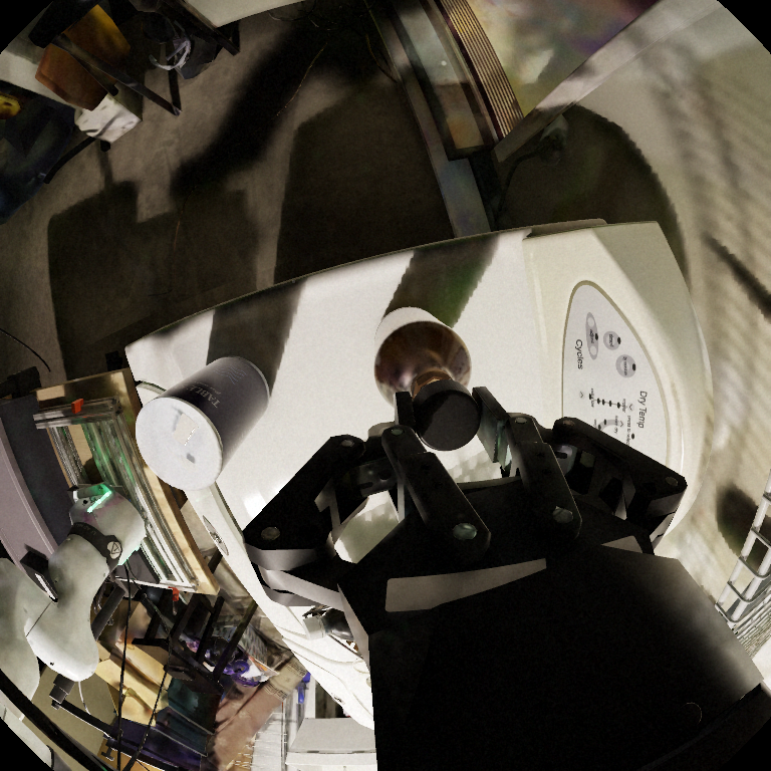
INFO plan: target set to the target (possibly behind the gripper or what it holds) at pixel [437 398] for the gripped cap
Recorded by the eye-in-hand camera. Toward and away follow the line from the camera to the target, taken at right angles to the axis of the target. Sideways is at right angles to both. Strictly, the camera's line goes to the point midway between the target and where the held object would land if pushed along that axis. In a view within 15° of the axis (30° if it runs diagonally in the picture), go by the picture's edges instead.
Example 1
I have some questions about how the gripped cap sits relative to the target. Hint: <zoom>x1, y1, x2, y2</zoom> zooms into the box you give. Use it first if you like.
<zoom>380, 360, 490, 470</zoom>
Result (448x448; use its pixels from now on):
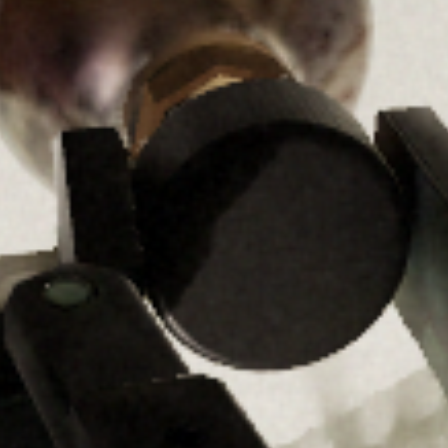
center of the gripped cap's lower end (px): (255,201)

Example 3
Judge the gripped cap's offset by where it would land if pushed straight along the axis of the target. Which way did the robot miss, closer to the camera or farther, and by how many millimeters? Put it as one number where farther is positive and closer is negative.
-2.5 mm

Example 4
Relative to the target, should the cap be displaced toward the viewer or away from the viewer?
Away from the viewer
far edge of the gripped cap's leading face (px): (303,304)
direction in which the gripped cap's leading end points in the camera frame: [-0.03, -0.33, 0.94]
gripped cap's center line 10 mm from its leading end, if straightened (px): (271,234)
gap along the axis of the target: 22.5 mm
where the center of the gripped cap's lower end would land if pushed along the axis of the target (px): (225,139)
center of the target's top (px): (233,155)
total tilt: 1°
